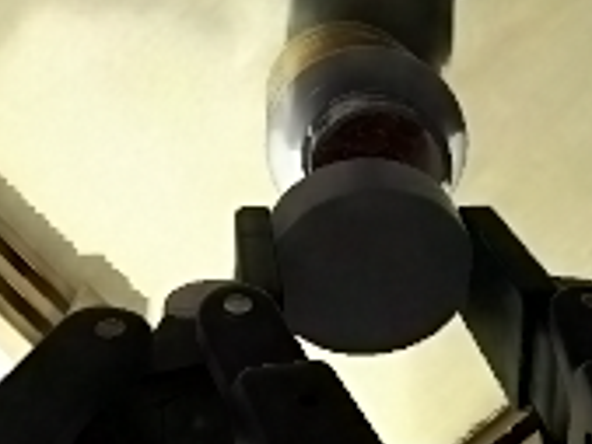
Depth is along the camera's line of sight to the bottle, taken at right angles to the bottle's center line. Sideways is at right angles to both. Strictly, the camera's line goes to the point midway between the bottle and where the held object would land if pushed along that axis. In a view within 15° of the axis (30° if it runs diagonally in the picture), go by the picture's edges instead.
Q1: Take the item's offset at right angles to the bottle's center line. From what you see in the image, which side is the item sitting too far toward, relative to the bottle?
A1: The left
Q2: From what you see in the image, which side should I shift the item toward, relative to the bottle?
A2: The right
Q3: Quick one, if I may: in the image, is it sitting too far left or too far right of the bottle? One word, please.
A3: left
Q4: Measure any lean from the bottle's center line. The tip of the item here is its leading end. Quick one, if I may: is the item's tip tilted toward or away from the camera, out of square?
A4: Toward
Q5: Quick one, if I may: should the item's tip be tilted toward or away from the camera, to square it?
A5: Away
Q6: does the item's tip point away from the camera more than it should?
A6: no
